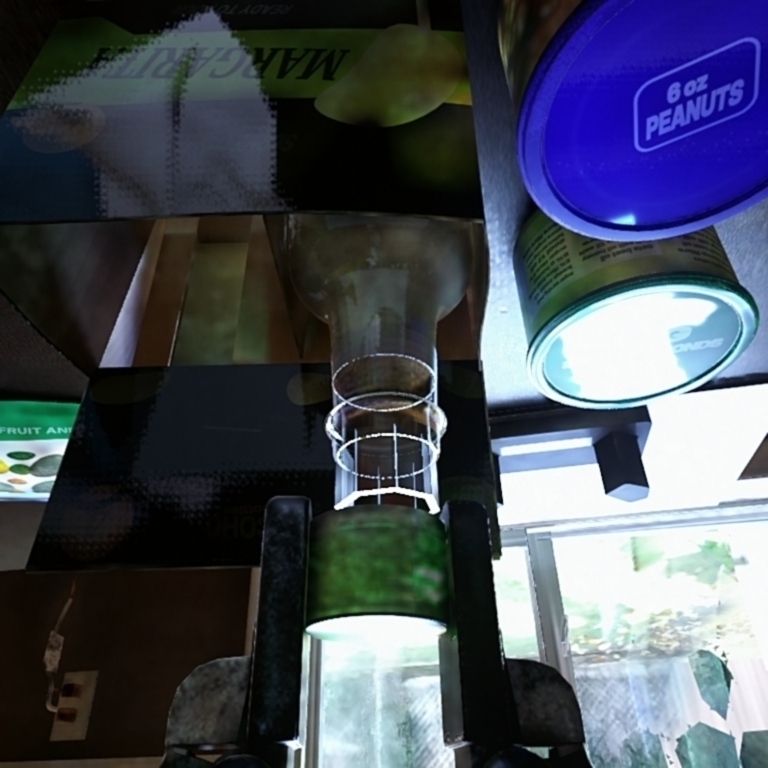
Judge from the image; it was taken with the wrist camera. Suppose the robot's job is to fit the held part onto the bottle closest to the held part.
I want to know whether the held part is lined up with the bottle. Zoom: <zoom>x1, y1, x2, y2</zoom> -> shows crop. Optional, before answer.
<zoom>250, 420, 500, 670</zoom>
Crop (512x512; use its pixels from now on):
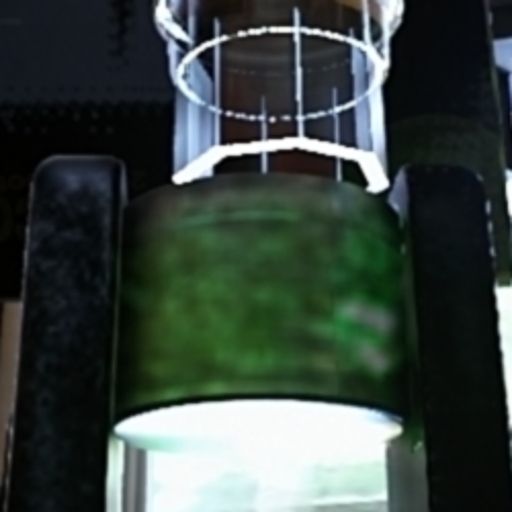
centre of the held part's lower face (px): (258, 224)
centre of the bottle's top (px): (282, 182)
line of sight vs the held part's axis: 70.7°
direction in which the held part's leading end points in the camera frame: [-0.01, -0.84, 0.54]
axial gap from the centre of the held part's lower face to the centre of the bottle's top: 6 mm
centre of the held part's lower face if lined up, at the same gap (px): (283, 241)
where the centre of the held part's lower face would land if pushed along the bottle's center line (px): (257, 163)
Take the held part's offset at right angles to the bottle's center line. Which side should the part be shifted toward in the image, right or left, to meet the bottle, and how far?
Right, 2 mm
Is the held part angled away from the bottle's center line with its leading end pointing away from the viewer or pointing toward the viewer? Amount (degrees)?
toward, 0.3°
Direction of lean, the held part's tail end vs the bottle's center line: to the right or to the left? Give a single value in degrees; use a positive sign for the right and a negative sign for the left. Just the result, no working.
-0.5
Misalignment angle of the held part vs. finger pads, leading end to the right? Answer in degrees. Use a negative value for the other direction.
0.0
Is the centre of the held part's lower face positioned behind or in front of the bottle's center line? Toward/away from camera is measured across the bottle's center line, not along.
in front
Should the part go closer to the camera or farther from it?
Farther
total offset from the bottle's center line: 5 mm
